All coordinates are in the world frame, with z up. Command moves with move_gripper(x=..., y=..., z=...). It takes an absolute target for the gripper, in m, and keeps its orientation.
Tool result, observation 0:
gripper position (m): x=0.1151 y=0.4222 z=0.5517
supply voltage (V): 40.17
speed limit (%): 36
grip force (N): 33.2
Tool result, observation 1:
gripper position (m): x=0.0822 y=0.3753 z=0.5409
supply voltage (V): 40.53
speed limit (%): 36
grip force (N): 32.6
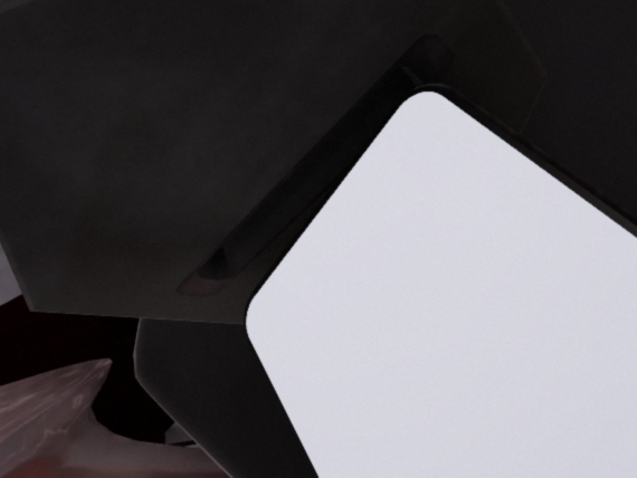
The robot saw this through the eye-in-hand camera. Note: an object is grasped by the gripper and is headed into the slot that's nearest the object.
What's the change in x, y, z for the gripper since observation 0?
x=-0.0329 y=-0.0469 z=-0.0108
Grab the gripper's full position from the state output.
x=0.0822 y=0.3753 z=0.5409
